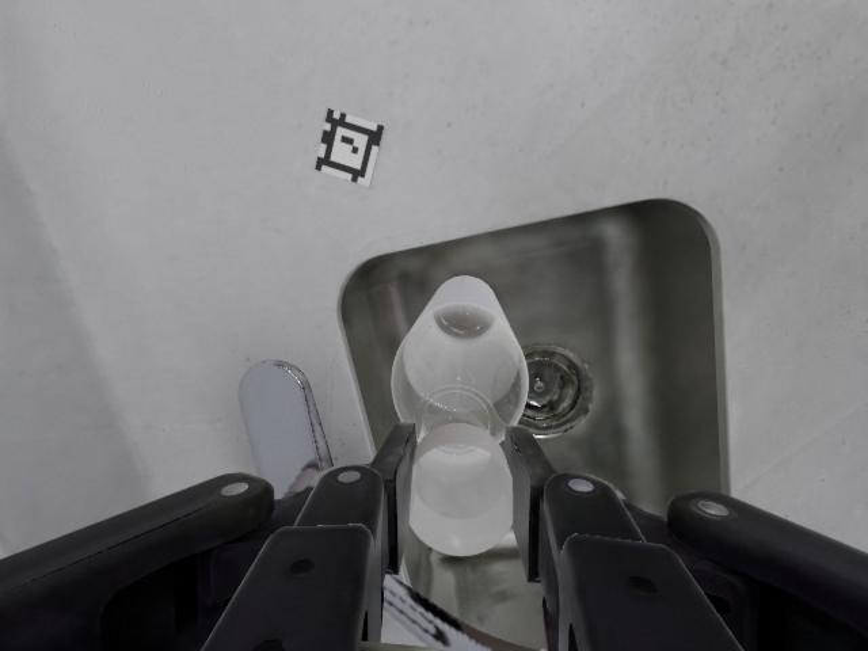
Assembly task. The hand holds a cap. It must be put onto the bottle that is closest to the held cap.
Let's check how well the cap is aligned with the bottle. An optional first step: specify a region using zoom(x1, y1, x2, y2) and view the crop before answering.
zoom(380, 330, 600, 550)
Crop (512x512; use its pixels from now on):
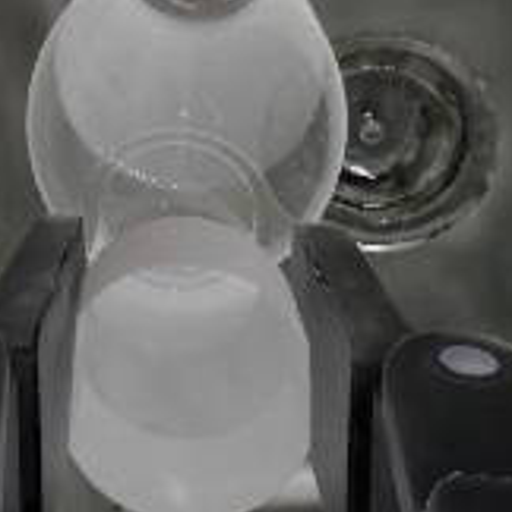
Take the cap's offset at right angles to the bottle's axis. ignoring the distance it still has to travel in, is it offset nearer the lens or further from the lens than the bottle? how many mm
nearer the lens, 3 mm
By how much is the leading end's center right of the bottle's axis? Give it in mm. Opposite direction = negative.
2
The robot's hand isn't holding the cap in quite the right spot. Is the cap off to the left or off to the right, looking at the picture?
It's off to the right.
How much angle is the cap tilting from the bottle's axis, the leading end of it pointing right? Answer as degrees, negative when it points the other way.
-0.9
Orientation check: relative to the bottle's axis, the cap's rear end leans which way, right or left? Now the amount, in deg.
Right, 0.9 deg
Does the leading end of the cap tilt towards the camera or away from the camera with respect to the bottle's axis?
Away
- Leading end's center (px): (184, 328)
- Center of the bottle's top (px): (176, 224)
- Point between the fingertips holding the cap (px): (184, 290)
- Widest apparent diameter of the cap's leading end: 229 px
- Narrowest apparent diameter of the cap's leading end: 220 px
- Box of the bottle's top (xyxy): [79, 132, 275, 311]
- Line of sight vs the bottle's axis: 28.7 deg
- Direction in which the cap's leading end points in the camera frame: [0.07, -0.03, 1.00]
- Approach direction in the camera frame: [0.09, -0.23, 0.97]
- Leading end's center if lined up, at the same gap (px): (167, 346)
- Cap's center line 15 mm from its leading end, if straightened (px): (181, 409)
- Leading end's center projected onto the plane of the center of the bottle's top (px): (189, 209)
